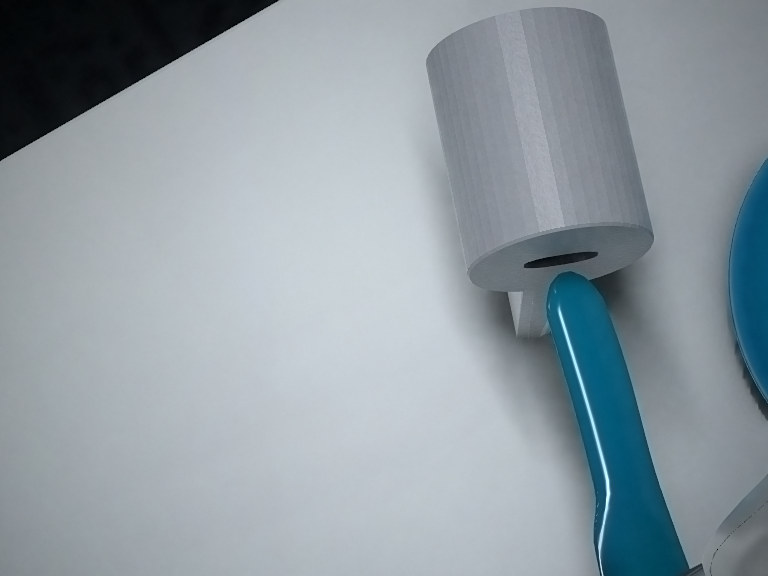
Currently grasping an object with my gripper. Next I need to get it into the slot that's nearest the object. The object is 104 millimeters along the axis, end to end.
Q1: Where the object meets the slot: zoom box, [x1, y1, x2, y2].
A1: [360, 210, 710, 560]
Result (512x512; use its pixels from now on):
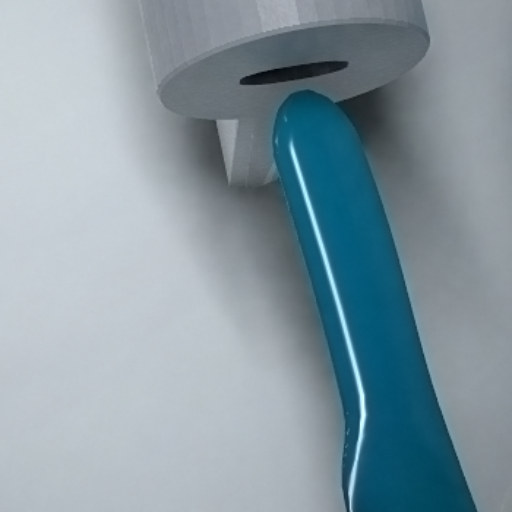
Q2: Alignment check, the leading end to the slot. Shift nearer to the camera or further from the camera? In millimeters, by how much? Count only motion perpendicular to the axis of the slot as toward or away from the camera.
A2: 0 mm
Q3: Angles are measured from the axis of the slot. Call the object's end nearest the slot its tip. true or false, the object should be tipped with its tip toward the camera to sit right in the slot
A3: true
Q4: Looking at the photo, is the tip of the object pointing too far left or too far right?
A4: It's pointing too far left.
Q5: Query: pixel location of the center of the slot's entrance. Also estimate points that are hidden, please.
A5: (294, 73)
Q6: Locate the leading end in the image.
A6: (300, 93)
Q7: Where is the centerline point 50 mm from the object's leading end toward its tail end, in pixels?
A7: (402, 443)
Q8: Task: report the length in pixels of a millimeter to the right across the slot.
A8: 7.5
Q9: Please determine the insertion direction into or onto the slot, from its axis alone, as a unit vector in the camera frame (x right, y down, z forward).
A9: [-0.17, -0.94, 0.30]
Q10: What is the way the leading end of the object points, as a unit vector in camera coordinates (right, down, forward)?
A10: [-0.23, -0.89, 0.39]
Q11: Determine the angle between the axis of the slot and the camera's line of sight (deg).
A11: 72.9°
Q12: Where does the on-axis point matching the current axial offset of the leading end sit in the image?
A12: (298, 94)
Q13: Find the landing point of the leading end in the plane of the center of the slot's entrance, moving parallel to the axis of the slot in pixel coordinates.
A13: (295, 72)
